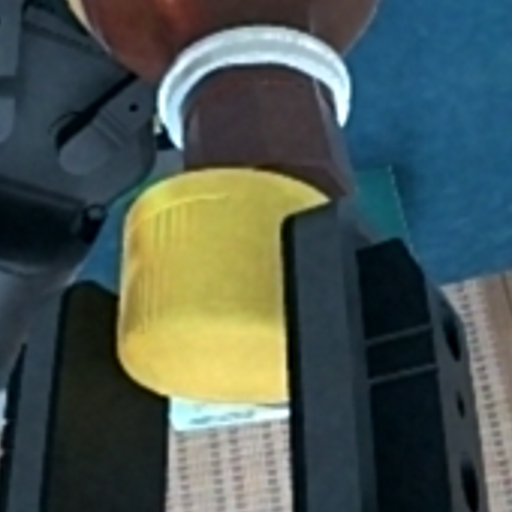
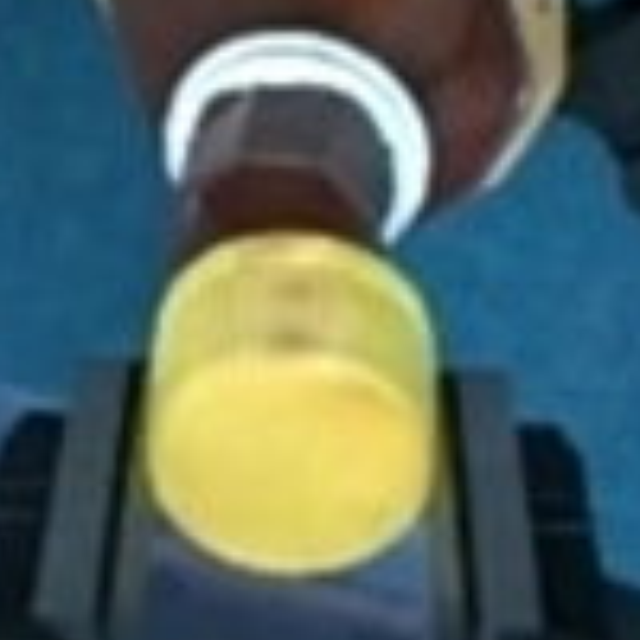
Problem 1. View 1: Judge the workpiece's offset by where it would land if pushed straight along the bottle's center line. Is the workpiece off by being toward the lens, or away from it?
Toward the lens, 6 mm.
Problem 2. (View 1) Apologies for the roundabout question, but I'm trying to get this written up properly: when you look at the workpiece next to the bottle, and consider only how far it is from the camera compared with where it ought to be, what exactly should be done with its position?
Move it farther from the camera
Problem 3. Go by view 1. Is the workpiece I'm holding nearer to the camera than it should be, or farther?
It's nearer than it should be.
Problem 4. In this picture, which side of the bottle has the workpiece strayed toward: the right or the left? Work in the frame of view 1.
It has strayed toward the left.
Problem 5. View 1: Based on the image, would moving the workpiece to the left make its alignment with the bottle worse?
Yes
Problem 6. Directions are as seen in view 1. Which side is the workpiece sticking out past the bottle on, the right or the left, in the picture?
left
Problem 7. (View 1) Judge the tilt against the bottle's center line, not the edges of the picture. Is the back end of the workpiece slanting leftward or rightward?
It slants leftward.
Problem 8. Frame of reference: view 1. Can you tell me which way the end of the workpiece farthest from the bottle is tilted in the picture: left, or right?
Left
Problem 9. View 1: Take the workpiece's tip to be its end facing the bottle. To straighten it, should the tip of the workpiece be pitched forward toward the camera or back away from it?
The tip should be pitched forward toward the camera.
